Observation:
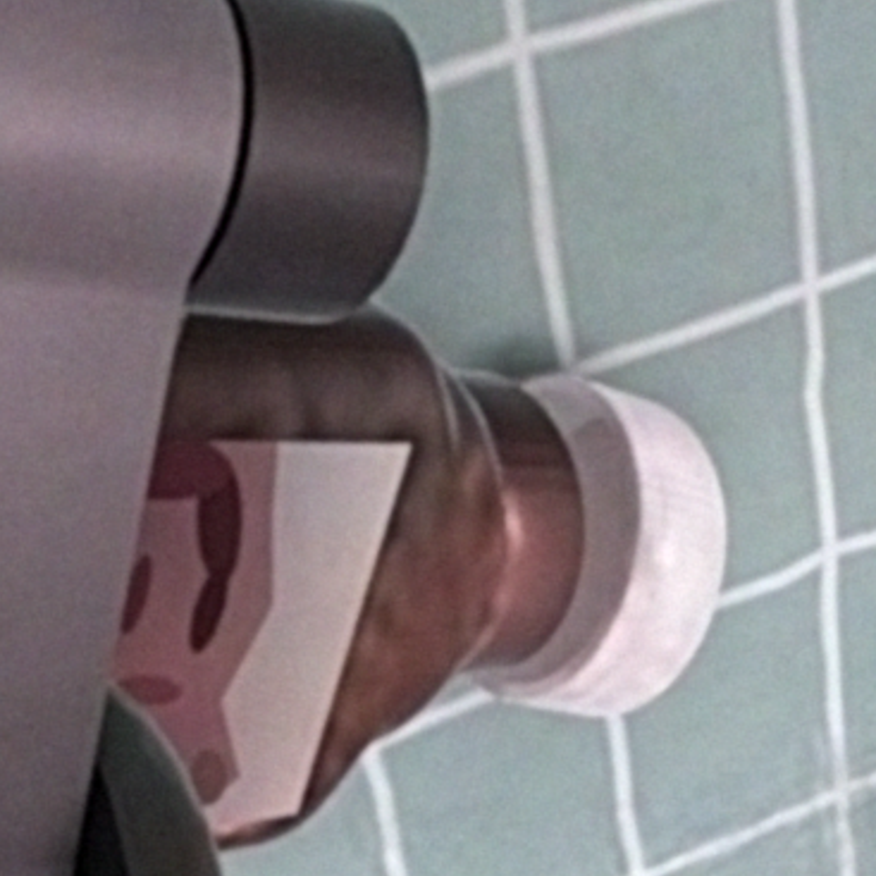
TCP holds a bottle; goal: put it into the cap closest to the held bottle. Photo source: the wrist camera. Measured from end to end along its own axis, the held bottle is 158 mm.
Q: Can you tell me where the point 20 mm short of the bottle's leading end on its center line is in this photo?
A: (349, 524)
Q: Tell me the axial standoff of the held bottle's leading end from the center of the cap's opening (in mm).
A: 8.3
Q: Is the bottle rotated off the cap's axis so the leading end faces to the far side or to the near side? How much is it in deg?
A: 10° to the far side
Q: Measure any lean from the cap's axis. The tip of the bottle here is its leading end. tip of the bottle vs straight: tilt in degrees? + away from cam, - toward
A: +10°
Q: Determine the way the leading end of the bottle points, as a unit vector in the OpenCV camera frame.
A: [0.83, 0.08, 0.56]
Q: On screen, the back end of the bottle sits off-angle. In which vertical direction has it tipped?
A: Down
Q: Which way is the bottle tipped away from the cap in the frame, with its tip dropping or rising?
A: rising
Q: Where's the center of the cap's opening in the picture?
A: (529, 533)
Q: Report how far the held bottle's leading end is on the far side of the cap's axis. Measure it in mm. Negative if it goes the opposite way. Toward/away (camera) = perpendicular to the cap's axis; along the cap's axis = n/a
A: -0.3
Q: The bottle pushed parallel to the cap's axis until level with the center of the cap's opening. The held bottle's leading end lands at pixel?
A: (530, 533)
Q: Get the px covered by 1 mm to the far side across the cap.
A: 4.9
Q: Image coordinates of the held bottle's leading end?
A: (476, 519)
